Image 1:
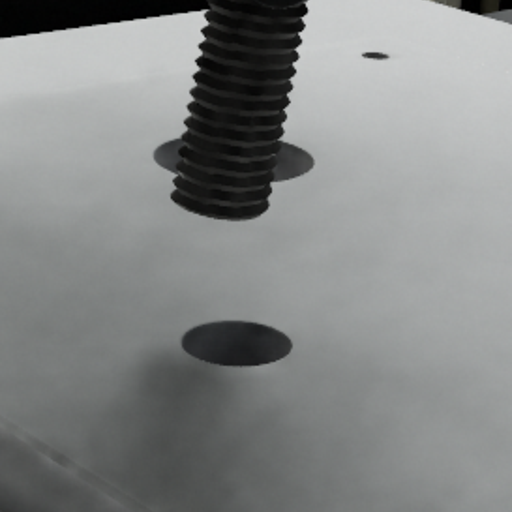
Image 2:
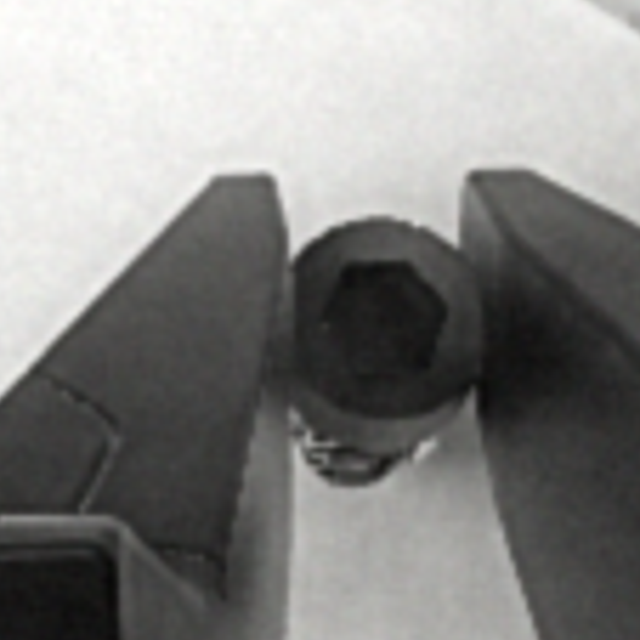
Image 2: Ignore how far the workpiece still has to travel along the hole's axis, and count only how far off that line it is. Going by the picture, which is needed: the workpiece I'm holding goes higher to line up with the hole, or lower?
higher
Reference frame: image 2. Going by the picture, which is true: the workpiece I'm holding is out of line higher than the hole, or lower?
lower
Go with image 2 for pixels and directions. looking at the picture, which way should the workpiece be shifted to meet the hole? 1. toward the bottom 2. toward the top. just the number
2
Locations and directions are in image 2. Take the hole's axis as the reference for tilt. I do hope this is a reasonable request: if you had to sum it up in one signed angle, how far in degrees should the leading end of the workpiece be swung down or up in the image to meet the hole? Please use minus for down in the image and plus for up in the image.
+7°
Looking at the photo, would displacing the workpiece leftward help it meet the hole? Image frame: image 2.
No
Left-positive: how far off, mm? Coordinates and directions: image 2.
5 mm
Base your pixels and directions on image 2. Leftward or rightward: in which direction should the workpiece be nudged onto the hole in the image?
Rightward
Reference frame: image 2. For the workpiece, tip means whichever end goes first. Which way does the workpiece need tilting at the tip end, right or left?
Left
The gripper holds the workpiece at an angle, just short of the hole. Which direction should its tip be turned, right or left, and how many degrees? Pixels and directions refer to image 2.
Left, 3 degrees
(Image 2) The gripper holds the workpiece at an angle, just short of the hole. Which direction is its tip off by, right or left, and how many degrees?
Right, 3 degrees
